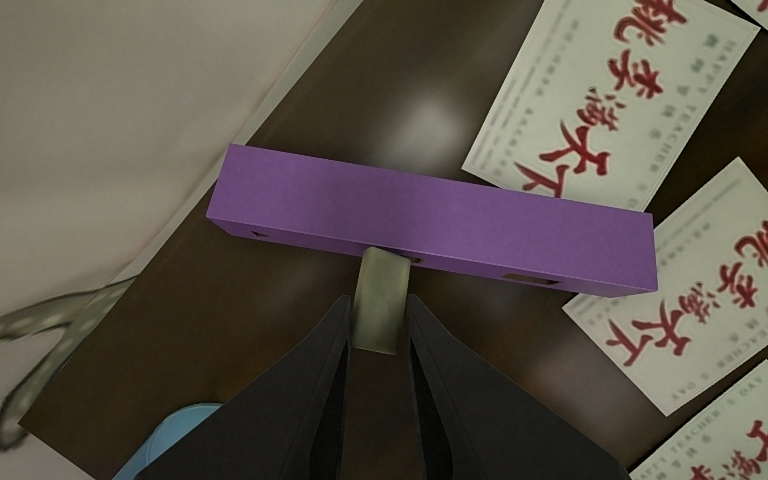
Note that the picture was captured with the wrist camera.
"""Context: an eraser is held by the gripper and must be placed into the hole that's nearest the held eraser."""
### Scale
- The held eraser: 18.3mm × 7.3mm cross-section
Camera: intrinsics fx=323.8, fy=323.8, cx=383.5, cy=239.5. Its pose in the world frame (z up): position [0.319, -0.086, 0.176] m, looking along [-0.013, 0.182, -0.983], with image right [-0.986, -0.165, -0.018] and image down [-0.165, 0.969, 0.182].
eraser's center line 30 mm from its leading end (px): (374, 332)
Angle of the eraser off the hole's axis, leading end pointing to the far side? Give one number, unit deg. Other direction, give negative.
6
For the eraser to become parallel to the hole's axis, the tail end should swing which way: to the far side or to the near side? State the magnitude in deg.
far side, 6 degrees
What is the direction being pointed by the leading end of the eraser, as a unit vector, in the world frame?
[-0.01, -0.84, -0.54]
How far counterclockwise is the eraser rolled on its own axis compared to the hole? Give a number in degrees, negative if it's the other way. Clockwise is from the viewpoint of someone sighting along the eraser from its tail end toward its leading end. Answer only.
-24
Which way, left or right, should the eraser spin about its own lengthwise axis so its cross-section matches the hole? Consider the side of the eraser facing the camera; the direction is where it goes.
left
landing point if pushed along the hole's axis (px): (388, 250)
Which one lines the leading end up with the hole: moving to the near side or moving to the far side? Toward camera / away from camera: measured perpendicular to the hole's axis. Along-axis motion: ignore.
far side
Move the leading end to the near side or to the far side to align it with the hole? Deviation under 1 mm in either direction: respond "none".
far side
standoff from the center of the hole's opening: 1.4 mm
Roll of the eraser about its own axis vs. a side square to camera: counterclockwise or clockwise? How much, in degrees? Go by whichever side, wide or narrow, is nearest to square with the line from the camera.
clockwise, 26 degrees
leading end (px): (388, 254)
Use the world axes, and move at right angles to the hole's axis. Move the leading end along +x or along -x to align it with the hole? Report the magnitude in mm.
-x, 3.7 mm
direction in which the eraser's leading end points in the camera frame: [0.16, -0.91, 0.37]
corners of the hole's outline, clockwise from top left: (371, 250), (421, 258), (418, 263), (371, 255)
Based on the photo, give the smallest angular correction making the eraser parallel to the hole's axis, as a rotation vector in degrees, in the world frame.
[-6, 0, 1]
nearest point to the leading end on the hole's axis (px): (395, 260)
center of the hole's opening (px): (395, 257)
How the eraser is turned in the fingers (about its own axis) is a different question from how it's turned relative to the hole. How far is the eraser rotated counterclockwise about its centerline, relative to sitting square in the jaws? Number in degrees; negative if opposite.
-27
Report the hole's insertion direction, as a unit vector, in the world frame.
[0.00, -0.89, -0.45]
